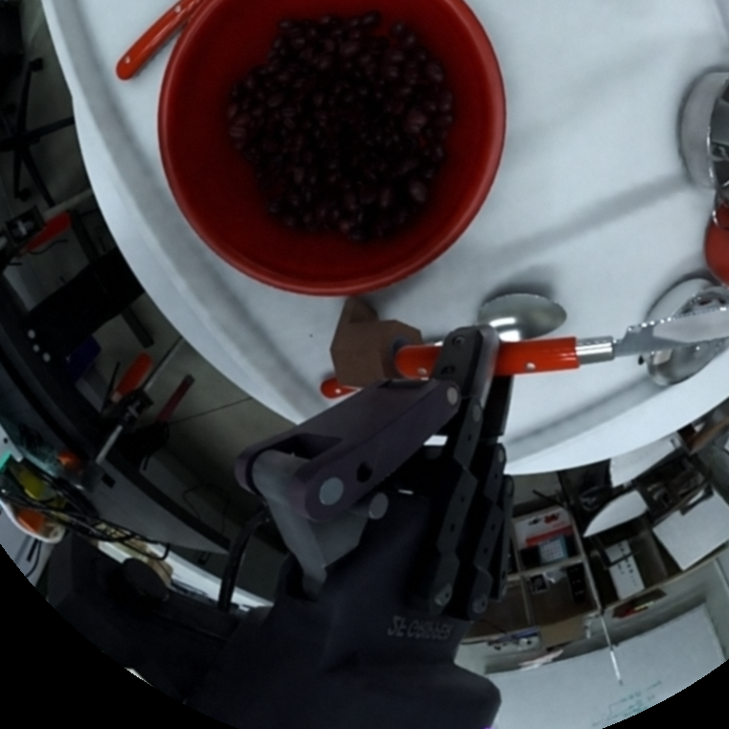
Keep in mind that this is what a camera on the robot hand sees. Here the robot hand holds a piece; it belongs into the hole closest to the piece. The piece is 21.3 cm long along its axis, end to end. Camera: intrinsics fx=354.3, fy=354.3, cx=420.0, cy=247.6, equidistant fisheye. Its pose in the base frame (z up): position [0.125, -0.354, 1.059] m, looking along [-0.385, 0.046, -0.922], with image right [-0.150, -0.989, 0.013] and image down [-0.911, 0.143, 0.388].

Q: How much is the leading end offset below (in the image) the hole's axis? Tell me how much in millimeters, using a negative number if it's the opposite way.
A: +2.2

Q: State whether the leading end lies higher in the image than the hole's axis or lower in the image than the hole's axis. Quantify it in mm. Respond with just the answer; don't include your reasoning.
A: lower, 2.2 mm

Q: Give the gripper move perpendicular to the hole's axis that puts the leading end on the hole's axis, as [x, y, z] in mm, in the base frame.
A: [-3.6, -4.8, -6.7]

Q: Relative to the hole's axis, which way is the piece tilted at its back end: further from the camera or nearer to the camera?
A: further

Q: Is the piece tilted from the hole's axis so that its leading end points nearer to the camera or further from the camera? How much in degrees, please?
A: nearer, 4 deg

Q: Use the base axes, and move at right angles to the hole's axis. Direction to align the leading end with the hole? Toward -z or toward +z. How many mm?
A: -z, 6.7 mm

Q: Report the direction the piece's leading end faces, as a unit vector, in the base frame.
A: [-0.24, 0.88, -0.41]

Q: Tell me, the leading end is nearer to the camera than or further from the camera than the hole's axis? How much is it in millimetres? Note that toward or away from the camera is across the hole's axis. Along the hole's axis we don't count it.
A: nearer, 8.7 mm

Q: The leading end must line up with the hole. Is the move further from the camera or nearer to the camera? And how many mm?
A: further, 8.7 mm
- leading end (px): x=398, y=362
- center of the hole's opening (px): x=405, y=358
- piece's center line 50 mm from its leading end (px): x=493, y=359
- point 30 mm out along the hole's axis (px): x=454, y=356
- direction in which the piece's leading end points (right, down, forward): [-0.84, 0.18, 0.51]
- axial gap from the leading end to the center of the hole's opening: 2.6 mm
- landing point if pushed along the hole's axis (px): x=394, y=362
